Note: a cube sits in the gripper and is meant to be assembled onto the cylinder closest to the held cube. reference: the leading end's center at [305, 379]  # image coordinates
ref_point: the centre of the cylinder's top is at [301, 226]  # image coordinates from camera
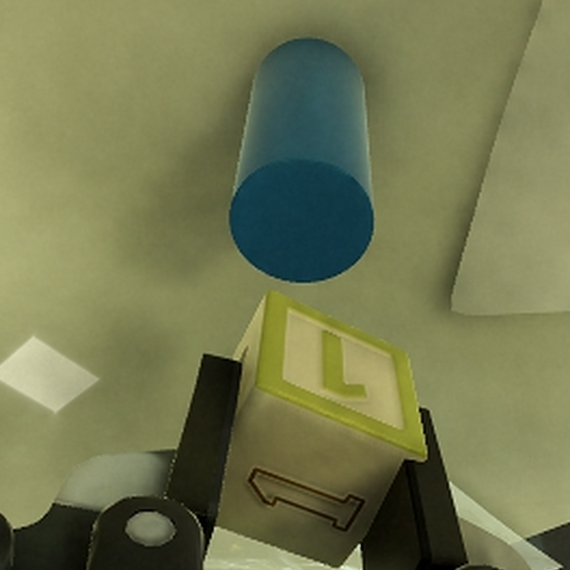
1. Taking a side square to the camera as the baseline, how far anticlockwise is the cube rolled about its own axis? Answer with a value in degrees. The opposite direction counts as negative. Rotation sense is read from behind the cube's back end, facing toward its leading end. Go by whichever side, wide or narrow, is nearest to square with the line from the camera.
-24
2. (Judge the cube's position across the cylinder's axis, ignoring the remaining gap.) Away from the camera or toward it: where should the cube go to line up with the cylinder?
Toward it
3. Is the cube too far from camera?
Yes
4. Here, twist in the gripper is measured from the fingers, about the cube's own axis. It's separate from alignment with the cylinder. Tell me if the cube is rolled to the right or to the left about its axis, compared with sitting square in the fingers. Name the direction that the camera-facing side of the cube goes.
right
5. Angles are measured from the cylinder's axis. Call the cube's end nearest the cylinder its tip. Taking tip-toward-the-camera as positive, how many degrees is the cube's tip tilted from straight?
-10 degrees
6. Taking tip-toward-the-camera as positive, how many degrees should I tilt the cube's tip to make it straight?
10 degrees
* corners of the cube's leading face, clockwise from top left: [268, 286], [411, 348], [335, 457], [205, 408]
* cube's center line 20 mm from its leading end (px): [302, 448]
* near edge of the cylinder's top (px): [304, 158]
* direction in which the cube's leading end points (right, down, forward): [0.01, -0.59, 0.80]
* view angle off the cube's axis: 36 degrees
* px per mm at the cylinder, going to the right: 5.1
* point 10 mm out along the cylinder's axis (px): [300, 257]
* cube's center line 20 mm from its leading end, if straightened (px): [302, 462]
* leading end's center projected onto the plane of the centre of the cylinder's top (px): [307, 299]
